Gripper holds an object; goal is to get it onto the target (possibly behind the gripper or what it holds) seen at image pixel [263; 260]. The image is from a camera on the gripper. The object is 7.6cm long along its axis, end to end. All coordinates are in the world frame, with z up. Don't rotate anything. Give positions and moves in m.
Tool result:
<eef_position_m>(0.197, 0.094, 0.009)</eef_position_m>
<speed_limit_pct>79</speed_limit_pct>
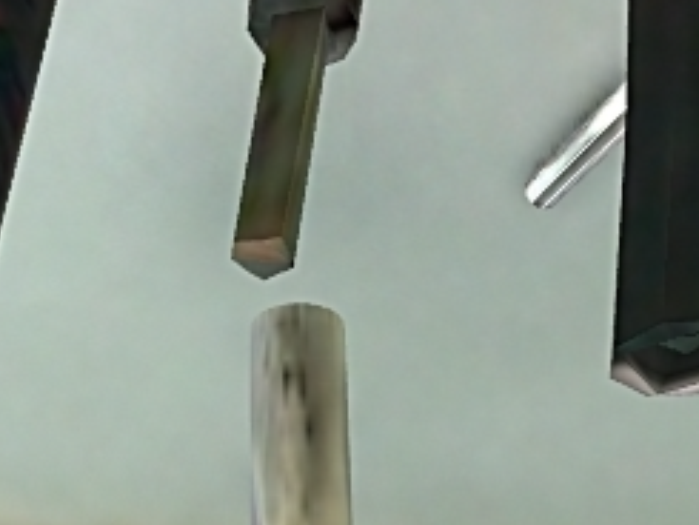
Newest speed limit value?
79%

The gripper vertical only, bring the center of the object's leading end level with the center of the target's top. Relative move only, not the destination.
(0.000, 0.000, -0.007)
